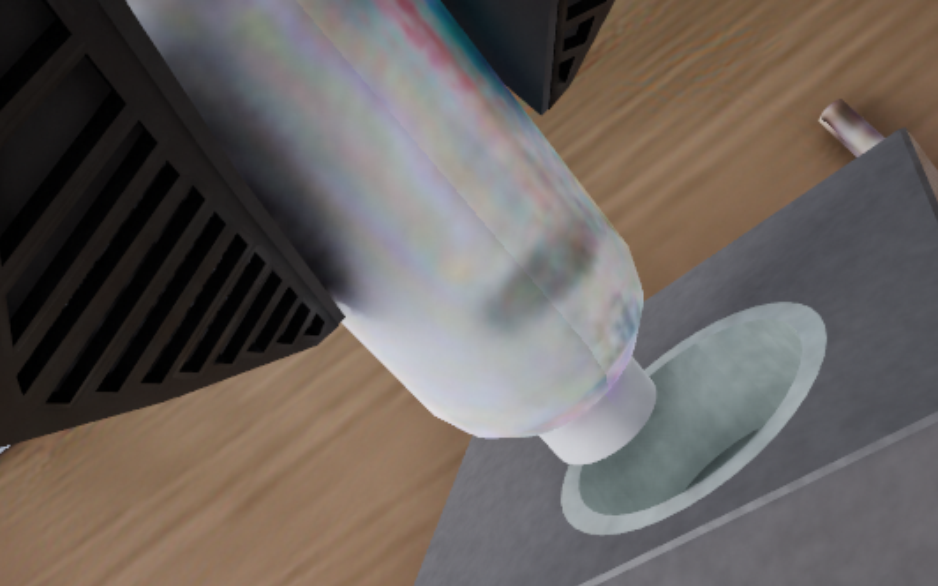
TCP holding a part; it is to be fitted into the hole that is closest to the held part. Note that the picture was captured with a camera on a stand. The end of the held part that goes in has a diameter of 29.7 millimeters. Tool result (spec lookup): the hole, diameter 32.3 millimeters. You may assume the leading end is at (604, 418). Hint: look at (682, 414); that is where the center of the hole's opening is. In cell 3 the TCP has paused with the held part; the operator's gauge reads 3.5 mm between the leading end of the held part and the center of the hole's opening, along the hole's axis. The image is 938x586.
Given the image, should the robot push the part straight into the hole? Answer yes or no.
No. Tilt the part's rear end 2° left and 10° farther from the camera, pivoting on its leading end. Move the part 7.4 mm right and 7.1 mm closer to the camera. Then guide it straight in.
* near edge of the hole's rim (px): (730, 459)
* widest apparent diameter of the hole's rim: 272 px
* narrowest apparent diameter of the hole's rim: 115 px
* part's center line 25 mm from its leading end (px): (486, 283)
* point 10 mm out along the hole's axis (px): (630, 357)
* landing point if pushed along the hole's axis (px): (621, 436)
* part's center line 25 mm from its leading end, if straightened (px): (474, 280)
